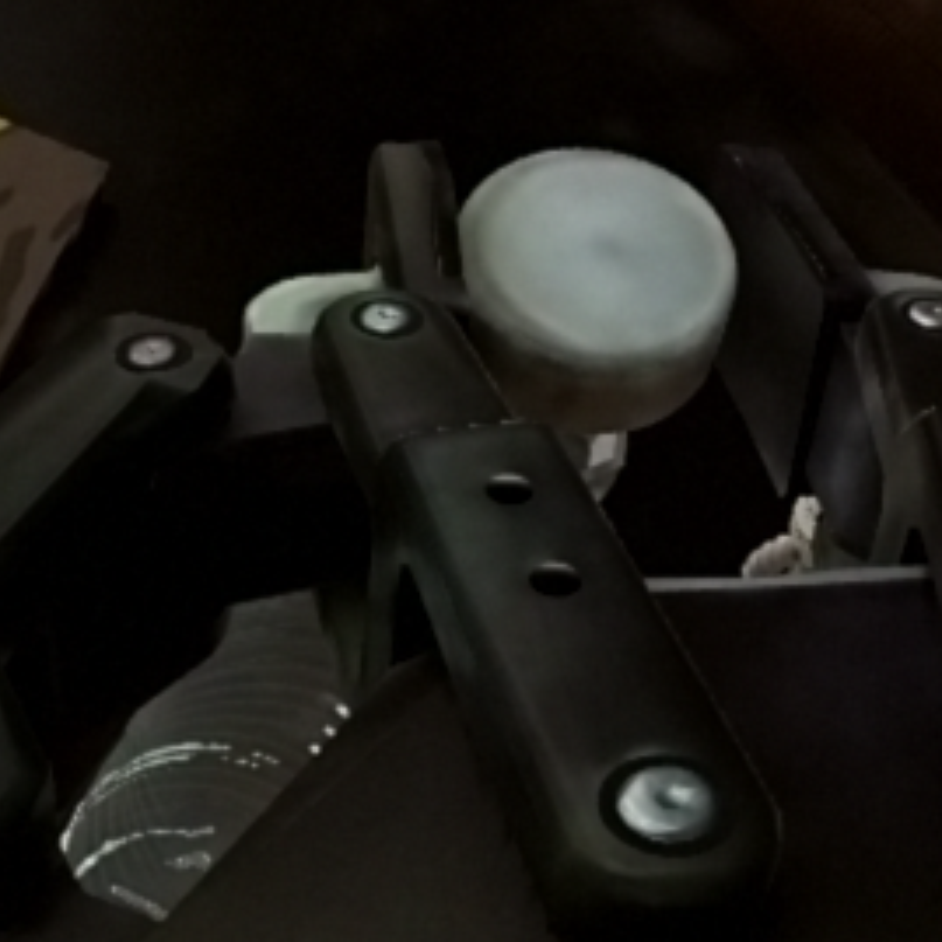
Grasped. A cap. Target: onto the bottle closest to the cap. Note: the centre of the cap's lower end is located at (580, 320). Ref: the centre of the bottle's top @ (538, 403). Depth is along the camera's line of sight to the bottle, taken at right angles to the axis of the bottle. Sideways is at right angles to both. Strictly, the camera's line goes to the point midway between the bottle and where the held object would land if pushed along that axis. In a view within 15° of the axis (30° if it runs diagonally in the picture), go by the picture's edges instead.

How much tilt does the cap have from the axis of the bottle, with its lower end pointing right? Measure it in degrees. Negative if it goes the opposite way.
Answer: 11

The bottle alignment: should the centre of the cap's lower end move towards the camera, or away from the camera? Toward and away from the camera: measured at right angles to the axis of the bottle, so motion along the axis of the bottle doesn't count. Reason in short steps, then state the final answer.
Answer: Lower end at (580, 320), bottle at (538, 403)
Gap along the axis ≈ 18.8 mm
Pushed straight on, it lands at (515, 427)
Its miss has a component of 32.2 px towards the camera
Scale that way ≈ 6.12 px/mm
Offset = 32.2 / 6.12 = 5.3 mm
=> away

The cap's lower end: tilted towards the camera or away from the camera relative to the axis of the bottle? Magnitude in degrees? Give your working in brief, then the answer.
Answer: Lower end at (580, 320)
10 mm back along its center line: (594, 260)
If it were straight, that would be at (618, 256)
The difference has a component of 12.9 px towards the camera
At about 6.13 px/mm, that's 12.9 / 6.13 = 2.1 mm
Its top leans asin(2.1 / 10) = 12° that way, so its lower end points away from the camera
=> away, 12°

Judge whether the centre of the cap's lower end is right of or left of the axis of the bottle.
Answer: left
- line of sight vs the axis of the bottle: 46°
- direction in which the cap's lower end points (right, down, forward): [0.01, 0.69, 0.73]
